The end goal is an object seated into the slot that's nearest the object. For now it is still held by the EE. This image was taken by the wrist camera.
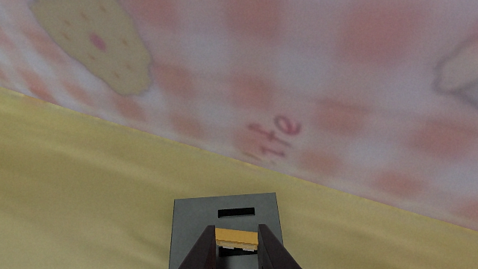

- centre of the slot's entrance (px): [238, 250]
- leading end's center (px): [238, 248]
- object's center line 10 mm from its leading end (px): [237, 242]
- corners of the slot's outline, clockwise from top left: [218, 247], [258, 244], [259, 254], [218, 256]
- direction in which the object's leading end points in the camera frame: [0.03, 0.63, 0.78]
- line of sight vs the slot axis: 12°
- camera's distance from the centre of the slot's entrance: 13.7 cm
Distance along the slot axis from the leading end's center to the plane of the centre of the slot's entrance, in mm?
Hard to tell from nearly end-on: roughly 0 to 12 mm. A side view would settle it.
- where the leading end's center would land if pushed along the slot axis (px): [238, 252]
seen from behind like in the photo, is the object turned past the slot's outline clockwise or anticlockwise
clockwise
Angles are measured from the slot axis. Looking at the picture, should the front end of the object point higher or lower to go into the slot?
higher
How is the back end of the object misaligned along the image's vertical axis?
Tilted up
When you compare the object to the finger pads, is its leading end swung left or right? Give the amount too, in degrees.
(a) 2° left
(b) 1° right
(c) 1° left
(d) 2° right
d
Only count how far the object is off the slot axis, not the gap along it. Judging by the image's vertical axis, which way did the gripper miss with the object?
Down
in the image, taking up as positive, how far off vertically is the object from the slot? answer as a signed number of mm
-0.7 mm
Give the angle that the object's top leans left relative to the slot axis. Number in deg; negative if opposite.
0
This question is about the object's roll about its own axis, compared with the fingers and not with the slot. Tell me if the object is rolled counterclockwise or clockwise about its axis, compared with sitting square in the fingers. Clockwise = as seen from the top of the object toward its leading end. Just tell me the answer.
clockwise
